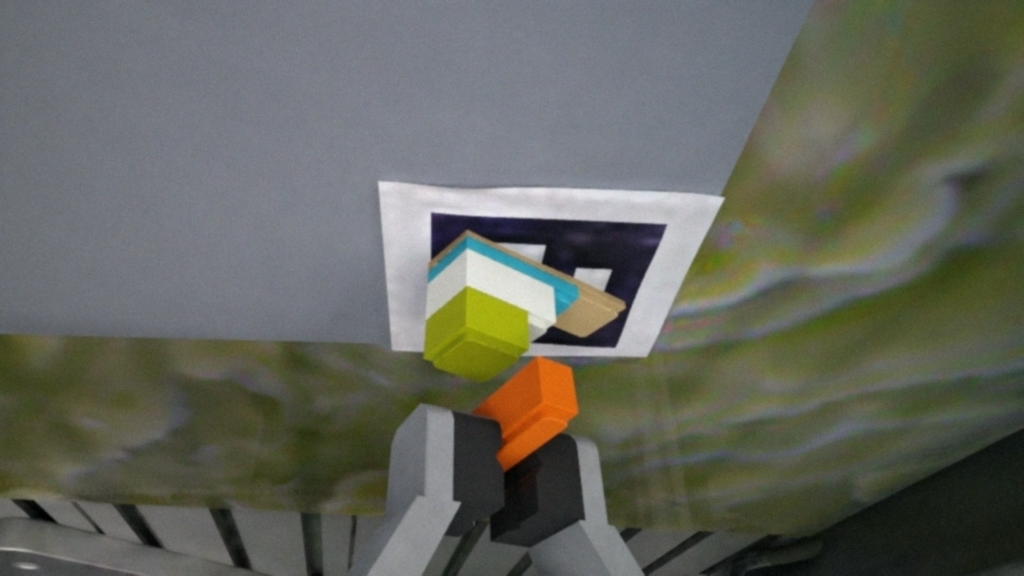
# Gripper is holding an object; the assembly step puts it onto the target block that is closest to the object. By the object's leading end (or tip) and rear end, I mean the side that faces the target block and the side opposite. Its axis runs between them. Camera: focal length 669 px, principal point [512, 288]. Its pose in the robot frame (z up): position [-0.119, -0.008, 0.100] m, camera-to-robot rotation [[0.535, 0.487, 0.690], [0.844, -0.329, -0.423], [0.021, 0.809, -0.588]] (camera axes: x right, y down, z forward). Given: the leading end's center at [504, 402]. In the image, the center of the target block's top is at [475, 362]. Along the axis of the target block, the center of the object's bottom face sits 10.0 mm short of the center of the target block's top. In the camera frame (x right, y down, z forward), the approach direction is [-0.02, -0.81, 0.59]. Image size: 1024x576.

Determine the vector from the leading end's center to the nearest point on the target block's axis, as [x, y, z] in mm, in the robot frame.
[-1.6, -5.8, 0.0]

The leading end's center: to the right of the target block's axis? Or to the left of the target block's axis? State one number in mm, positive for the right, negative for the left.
+5.7

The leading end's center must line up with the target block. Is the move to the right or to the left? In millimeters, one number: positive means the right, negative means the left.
-5.7

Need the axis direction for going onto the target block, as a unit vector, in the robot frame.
[0.00, 0.00, -1.00]

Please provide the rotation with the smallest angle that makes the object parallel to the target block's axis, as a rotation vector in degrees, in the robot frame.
[5, 3, 0]

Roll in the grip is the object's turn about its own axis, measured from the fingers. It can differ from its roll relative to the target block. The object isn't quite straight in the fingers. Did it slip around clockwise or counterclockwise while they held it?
It slipped around clockwise, 6 degrees.

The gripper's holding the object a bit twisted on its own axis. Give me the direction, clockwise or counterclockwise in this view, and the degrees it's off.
Clockwise, 6°

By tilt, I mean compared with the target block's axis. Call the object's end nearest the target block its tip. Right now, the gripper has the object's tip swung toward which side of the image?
Left

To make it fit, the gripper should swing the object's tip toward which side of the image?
Right

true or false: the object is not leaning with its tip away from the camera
false

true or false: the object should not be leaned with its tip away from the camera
true

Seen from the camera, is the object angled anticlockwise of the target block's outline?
Yes

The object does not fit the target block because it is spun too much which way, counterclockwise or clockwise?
counterclockwise

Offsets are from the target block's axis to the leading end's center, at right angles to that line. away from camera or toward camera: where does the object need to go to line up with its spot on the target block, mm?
away from camera, 1.9 mm

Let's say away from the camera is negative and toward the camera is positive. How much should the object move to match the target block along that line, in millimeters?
-1.9 mm

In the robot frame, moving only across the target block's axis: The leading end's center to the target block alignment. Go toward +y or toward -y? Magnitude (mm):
5.8 mm -y

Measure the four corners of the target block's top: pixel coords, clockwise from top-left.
[428, 366], [467, 337], [523, 358], [483, 384]

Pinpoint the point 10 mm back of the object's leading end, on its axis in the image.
[508, 449]

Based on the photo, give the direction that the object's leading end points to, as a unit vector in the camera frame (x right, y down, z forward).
[-0.07, -0.75, 0.65]

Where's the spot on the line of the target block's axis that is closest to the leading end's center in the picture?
[475, 407]

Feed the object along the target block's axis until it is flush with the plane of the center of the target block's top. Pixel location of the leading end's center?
[504, 357]

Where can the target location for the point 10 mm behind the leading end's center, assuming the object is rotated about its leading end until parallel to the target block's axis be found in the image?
[505, 452]
